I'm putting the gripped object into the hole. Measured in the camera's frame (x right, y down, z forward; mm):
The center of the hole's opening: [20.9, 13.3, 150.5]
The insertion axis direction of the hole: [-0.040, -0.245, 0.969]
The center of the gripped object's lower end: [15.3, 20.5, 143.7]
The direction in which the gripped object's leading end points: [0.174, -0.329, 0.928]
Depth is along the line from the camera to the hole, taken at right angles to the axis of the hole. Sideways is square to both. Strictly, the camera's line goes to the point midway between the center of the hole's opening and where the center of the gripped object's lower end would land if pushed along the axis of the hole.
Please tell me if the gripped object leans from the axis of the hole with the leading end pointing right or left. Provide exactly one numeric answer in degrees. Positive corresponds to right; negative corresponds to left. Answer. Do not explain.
+13
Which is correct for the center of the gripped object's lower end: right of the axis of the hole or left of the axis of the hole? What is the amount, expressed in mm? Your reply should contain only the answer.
left, 7.5 mm
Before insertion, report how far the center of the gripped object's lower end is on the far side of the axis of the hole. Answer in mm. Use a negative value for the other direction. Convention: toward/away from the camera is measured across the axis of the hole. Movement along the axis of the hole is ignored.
+2.4
